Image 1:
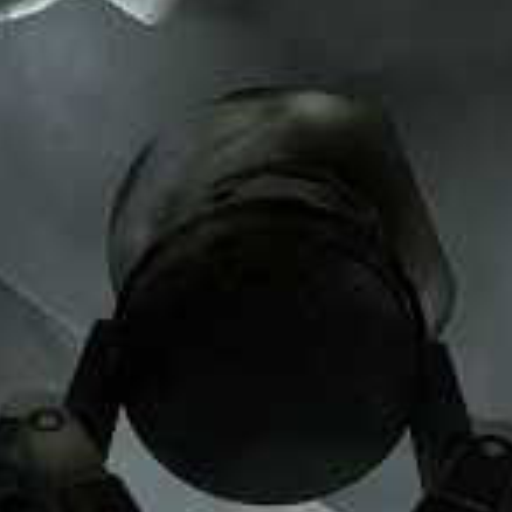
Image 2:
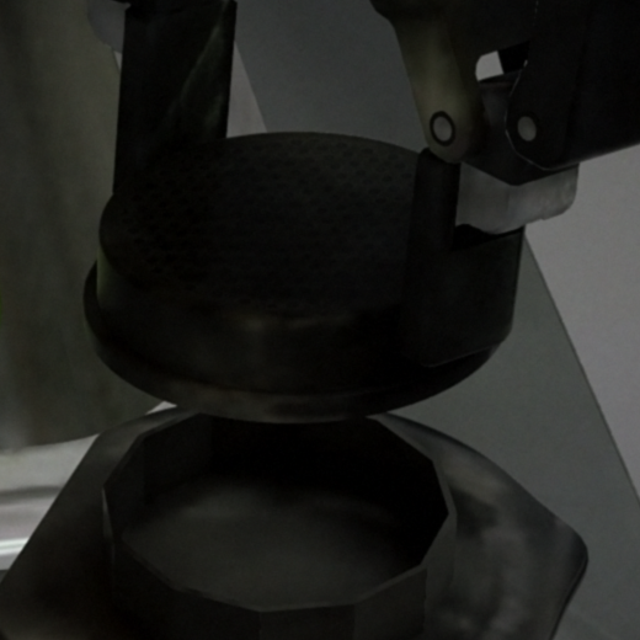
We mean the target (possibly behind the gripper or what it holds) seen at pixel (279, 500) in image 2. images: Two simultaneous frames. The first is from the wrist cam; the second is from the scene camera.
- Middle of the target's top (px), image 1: [278, 281]
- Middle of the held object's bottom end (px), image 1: [268, 347]
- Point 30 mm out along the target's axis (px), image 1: [269, 319]
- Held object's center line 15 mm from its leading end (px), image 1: [268, 374]
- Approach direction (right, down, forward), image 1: [0.02, -0.20, 0.98]
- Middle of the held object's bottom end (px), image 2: [297, 312]
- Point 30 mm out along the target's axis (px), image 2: [283, 363]
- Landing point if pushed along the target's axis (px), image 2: [291, 489]
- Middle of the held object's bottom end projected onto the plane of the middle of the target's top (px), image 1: [280, 294]

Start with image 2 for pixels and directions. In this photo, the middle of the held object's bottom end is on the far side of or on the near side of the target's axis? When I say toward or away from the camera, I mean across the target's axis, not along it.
Far side

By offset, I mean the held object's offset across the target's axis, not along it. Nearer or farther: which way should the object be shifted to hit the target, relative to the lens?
Nearer

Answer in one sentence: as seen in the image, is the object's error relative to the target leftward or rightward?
Its error is rightward.

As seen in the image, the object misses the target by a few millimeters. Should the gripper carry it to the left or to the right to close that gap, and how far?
To the left, 2 mm

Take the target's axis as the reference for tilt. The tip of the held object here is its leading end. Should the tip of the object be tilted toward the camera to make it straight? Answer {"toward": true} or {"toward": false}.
{"toward": false}

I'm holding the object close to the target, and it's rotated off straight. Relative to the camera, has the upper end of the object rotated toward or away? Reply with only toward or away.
away

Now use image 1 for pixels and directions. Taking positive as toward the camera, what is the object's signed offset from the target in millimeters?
-4 mm

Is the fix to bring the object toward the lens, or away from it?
Toward the lens, 4 mm.
